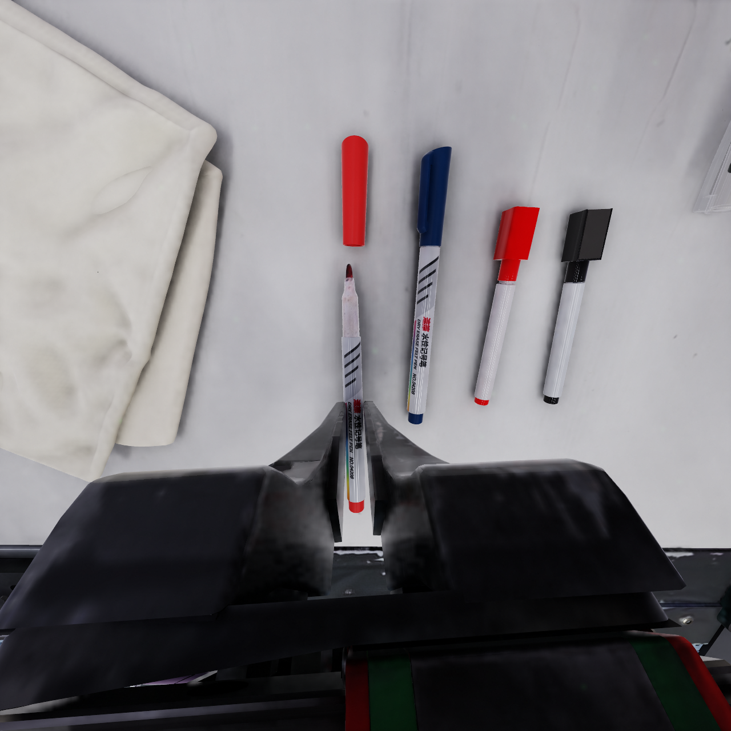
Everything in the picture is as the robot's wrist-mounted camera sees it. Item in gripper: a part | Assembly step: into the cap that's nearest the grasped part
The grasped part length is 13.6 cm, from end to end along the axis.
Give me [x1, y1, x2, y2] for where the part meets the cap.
[300, 240, 400, 340]
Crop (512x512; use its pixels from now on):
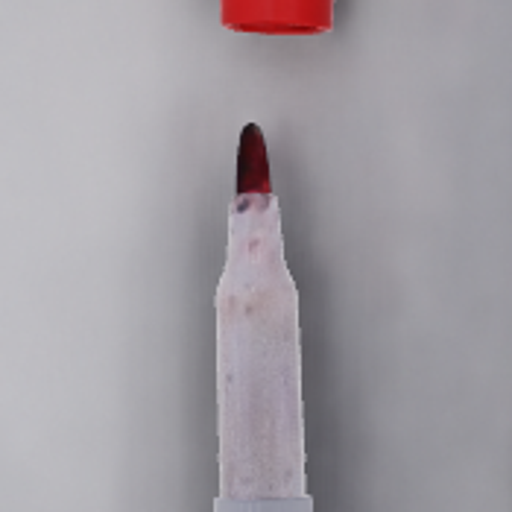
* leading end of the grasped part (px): (251, 123)
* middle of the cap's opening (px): (276, 29)
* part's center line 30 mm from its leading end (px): (261, 434)
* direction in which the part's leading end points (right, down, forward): [-0.02, -0.99, -0.17]
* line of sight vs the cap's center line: 85°
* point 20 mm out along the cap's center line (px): (273, 244)
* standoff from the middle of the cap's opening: 8.7 mm
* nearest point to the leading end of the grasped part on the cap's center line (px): (275, 124)
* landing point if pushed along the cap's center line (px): (251, 26)
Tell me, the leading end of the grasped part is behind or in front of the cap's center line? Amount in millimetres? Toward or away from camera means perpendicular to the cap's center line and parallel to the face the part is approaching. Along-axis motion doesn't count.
Hard to tell from this view: probably between 5.0 mm in front and 8.0 mm behind. I'd look again from closer, or from another side.
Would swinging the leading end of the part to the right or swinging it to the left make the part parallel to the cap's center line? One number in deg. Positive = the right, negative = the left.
2
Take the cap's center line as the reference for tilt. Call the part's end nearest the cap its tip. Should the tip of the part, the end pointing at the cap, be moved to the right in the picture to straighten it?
Yes
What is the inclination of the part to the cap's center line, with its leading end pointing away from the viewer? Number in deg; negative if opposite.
10
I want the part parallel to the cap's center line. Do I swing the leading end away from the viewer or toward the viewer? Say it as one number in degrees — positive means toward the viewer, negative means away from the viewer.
10
